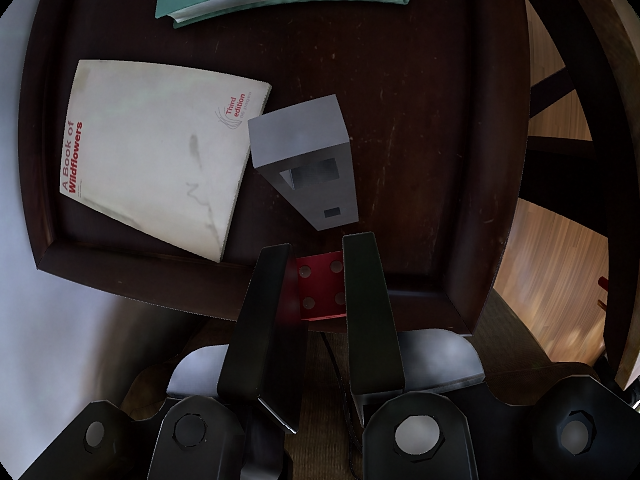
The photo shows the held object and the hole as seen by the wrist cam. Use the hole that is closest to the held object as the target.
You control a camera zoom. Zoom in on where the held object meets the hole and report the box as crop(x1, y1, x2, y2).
crop(170, 110, 410, 350)
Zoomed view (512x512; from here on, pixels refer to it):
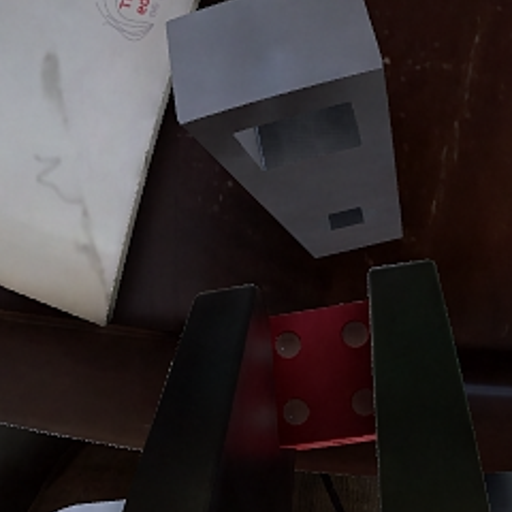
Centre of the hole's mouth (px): (302, 139)
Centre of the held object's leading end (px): (327, 322)
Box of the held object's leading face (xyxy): [253, 296, 390, 343]
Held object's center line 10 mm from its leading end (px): (338, 402)
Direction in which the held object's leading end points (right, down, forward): [-0.12, -0.94, 0.33]
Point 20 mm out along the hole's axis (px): (333, 276)
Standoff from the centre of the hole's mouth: 26.1 mm
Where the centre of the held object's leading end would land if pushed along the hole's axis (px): (286, 130)

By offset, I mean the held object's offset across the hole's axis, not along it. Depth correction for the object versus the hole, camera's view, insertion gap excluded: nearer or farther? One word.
farther

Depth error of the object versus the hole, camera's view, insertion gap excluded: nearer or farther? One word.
nearer

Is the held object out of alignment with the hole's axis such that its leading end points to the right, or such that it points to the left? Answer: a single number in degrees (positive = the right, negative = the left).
4.3

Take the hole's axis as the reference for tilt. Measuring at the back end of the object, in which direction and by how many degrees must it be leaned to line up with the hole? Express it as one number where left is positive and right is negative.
-4.3°

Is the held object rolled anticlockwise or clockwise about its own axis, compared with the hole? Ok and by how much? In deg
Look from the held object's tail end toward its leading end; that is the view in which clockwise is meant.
Clockwise, 0.7 degrees

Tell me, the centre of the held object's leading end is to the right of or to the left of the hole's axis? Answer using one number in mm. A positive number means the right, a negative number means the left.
-1.9

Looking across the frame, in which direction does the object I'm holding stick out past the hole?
To the left.

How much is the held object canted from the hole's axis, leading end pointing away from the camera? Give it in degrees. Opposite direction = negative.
9.4

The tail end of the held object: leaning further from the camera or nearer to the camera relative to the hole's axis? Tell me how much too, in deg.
Nearer, 9.4 degrees
